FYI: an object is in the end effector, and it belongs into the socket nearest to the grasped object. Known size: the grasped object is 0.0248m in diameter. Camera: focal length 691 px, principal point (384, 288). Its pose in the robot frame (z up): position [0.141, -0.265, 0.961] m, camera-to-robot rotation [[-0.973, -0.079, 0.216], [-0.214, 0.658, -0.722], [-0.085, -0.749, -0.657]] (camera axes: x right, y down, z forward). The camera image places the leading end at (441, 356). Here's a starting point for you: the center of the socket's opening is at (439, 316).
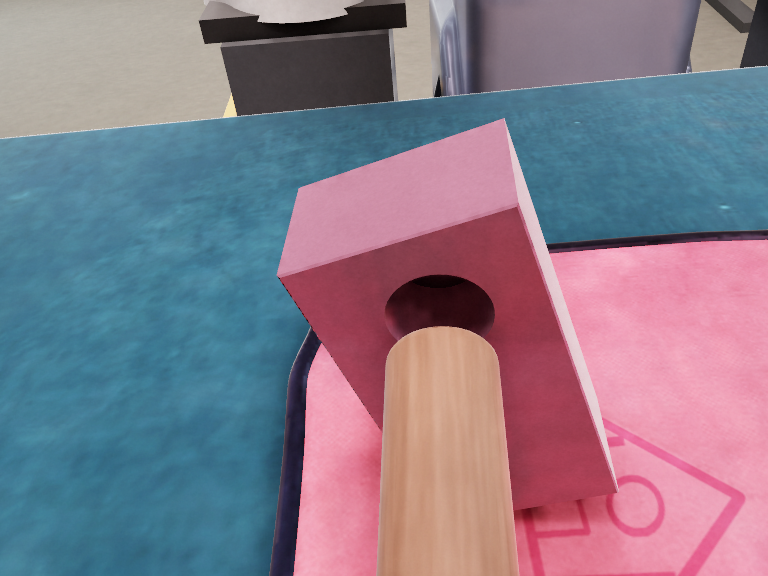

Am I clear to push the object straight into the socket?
No. Swing the object's back end 5 degrees to the near side, pivoting on its leading end. Shift the object 0.5 mm to the near side. Then push it straight in.

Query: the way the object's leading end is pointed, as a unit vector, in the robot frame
[0.17, -0.98, 0.09]

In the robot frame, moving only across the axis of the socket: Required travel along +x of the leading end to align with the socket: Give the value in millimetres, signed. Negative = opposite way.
0.4

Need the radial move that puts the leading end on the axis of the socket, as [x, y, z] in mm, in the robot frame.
[0.4, 0.1, 0.5]
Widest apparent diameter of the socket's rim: 110 px
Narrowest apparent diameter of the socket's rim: 79 px
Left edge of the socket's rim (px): (384, 317)
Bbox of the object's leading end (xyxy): [388, 321, 495, 388]
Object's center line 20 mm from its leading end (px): (443, 434)
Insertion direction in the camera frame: [0.05, -0.66, 0.75]
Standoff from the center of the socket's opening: 12.4 mm
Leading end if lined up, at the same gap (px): (439, 355)
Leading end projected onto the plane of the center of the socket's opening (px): (440, 318)
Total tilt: 5 degrees
